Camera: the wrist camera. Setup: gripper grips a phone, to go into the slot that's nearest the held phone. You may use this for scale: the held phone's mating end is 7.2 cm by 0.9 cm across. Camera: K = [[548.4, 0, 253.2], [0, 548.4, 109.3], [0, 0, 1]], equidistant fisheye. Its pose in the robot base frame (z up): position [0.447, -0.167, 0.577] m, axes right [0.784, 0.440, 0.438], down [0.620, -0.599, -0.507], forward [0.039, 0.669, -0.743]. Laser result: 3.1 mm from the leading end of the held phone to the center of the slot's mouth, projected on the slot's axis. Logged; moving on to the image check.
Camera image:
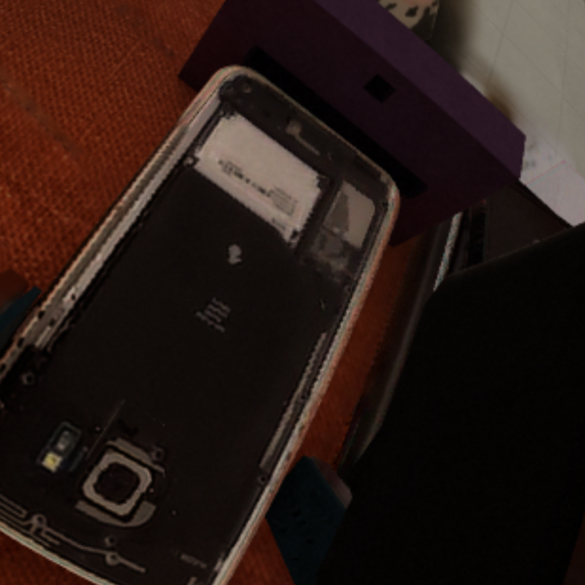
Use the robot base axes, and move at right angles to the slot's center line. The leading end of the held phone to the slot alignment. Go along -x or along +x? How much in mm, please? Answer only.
+x, 4.6 mm

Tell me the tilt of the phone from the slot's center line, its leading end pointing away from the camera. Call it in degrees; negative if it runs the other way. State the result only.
-3

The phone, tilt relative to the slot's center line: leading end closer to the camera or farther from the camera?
closer

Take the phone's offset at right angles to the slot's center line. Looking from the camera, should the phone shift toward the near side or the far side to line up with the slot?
Near side

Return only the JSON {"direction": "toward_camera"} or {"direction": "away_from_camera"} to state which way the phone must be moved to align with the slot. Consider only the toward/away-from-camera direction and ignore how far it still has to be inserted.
{"direction": "toward_camera"}

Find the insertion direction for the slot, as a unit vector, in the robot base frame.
[0.00, 1.00, 0.00]

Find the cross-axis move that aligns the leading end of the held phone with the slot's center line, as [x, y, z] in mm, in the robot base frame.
[4.6, 0.0, 3.0]

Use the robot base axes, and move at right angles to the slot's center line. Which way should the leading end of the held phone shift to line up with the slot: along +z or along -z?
+z

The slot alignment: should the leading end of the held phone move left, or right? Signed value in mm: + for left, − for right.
-5.2

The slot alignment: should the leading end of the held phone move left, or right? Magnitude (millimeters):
right, 5.2 mm

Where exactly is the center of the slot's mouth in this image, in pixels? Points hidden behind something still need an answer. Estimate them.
(337,126)

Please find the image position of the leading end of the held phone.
(317,127)

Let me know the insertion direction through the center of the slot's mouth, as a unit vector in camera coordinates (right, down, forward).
[0.44, -0.60, 0.67]

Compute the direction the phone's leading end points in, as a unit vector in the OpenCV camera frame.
[0.44, -0.64, 0.63]

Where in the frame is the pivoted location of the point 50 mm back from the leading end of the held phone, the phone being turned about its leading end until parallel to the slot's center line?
(247,246)

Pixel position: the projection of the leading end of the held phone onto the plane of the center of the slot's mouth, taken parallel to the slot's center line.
(321,121)
